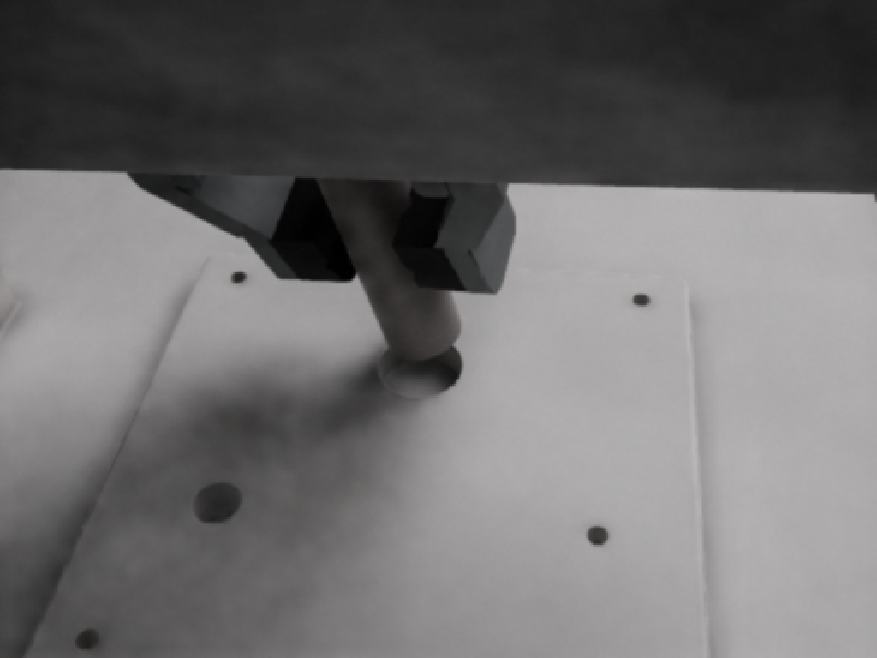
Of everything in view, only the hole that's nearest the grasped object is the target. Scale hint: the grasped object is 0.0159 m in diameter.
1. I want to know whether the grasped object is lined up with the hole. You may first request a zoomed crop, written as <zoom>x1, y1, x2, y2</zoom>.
<zoom>220, 130, 560, 470</zoom>
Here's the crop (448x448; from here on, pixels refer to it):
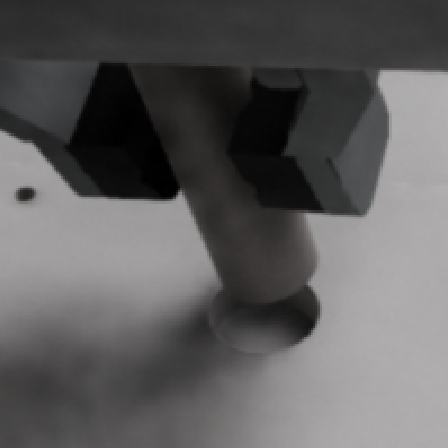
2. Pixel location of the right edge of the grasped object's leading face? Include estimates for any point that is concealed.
(319, 255)
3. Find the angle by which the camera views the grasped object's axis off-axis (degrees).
45 deg
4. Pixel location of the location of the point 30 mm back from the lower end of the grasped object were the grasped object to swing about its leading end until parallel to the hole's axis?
(256, 113)
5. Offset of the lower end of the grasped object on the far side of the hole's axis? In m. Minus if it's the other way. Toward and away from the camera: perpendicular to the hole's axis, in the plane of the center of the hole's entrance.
0.0040
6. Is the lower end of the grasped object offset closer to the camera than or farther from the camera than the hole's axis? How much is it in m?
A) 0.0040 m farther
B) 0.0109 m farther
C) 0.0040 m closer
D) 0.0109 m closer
A
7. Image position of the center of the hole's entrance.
(264, 310)
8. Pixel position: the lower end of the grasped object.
(269, 266)
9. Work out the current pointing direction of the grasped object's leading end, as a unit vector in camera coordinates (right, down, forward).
[0.24, 0.66, 0.71]
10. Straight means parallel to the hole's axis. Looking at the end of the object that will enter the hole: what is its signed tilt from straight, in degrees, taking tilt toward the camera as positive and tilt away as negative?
-2°
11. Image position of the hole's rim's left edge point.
(208, 315)
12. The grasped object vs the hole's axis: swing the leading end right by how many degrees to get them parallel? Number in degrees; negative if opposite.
-11
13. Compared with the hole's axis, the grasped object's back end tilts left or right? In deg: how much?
Left, 11 deg
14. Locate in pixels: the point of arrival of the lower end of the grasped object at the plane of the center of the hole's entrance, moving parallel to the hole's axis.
(271, 291)
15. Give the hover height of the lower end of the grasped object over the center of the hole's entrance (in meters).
0.0056 m
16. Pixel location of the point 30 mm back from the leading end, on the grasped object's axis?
(215, 125)
